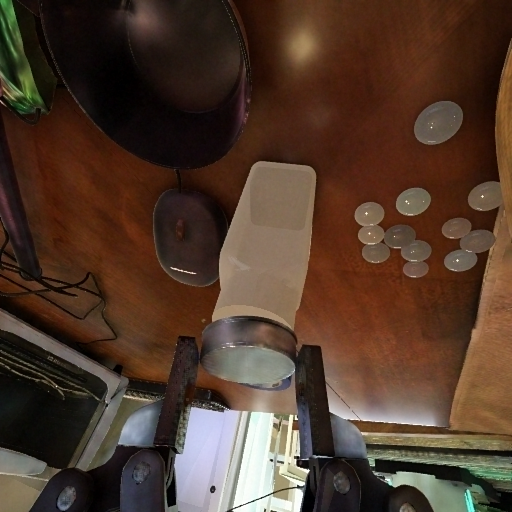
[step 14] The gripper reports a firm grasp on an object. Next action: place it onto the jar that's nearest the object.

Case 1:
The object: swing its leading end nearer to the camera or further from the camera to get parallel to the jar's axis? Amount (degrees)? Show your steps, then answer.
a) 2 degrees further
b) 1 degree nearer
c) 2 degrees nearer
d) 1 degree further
Leading end at [249, 340]
10 mm back along its center line: [248, 362]
If it were straight, that would be at [244, 361]
The difference has a component of 0.3 px nearer to the camera
At about 0.84 px/mm, that's 0.3 / 0.84 = 0.4 mm
Its rear end leans asin(0.4 / 10) = 2° that way, so its leading end points further from the camera
So: c

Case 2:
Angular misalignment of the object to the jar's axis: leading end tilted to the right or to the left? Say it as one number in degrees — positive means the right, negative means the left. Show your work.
Leading end at [249, 340]
10 mm back along its center line: [248, 362]
If it were straight, that would be at [244, 361]
The difference has a component of 3.4 px to the right
At about 2.31 px/mm, that's 3.4 / 2.31 = 1.5 mm
Its rear end leans asin(1.5 / 10) = 9° that way, so its leading end points to the left
So: -9

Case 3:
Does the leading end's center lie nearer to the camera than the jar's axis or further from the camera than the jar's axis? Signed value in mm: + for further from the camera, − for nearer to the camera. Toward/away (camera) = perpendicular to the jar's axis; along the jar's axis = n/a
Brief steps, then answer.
Leading end at [249, 340], jar at [251, 328]
Gap along the axis ≈ 3.7 mm
Pushed straight on, it lands at [251, 332]
Its miss has a component of 4.5 px further from the camera
Scale that way ≈ 0.98 px/mm
Offset = 4.5 / 0.98 = 4.6 mm
So: 4.6
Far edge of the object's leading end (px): [245, 359]
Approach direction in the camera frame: [0.20, -0.73, 0.65]
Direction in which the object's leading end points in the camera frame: [0.05, -0.73, 0.68]
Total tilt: 9 degrees
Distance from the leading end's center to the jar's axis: 4.6 mm
